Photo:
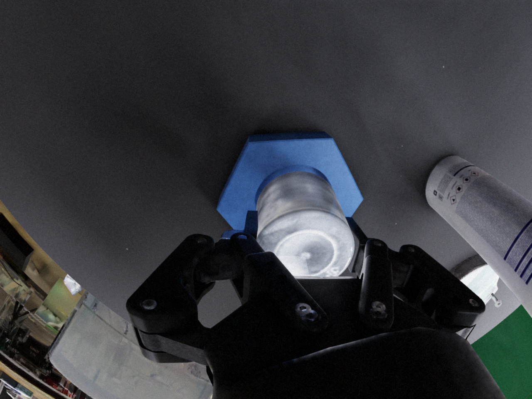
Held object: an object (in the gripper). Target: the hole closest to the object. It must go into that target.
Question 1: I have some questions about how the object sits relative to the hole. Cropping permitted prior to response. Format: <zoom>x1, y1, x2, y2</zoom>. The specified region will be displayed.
<zoom>190, 140, 340, 290</zoom>
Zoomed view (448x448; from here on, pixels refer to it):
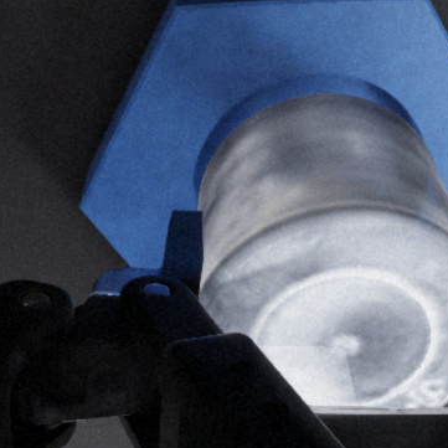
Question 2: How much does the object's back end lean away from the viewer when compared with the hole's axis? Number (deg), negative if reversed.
0
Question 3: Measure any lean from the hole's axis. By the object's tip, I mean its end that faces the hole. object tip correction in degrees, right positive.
-4
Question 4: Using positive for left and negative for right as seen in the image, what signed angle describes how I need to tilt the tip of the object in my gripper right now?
4°
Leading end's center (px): x=313, y=212
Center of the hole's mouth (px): x=306, y=193
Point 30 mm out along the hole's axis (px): x=325, y=259
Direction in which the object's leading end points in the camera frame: [0.01, -0.49, 0.87]
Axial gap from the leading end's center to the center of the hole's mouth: 9.9 mm
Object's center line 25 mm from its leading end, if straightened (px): x=330, y=271
